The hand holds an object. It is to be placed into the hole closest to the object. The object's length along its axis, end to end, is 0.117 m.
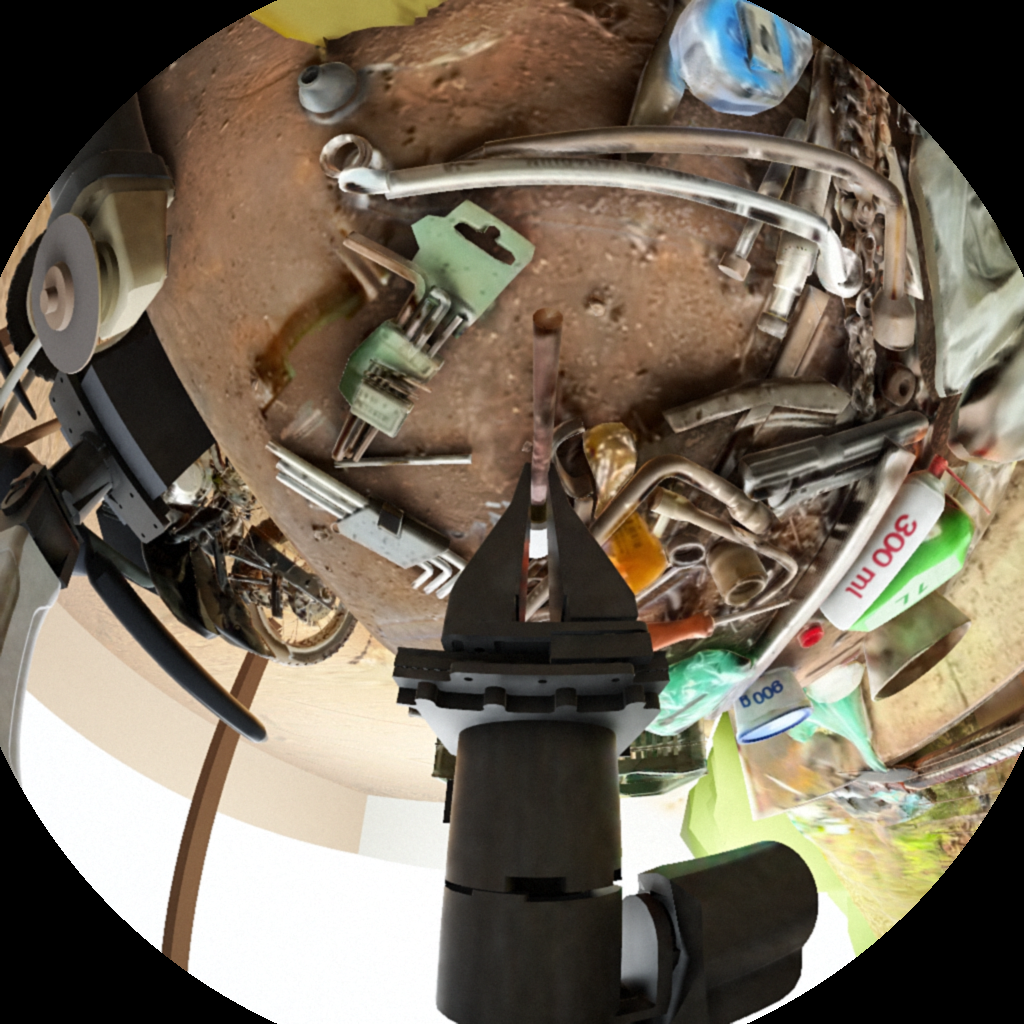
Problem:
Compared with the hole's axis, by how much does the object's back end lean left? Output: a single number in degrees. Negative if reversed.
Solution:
0
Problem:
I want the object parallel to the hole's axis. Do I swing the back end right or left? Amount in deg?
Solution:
0°
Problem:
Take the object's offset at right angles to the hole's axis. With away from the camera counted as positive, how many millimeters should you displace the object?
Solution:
-5 mm
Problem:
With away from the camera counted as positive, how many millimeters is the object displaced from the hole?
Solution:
5 mm
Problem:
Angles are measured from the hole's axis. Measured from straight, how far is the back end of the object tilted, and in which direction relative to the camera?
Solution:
4°, toward the camera
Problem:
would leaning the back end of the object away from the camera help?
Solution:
yes
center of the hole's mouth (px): (537, 509)
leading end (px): (537, 499)
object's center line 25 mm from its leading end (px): (539, 478)
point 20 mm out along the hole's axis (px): (537, 491)
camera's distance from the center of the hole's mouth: 19.4 cm
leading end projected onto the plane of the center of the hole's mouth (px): (537, 501)
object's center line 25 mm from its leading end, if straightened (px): (538, 475)
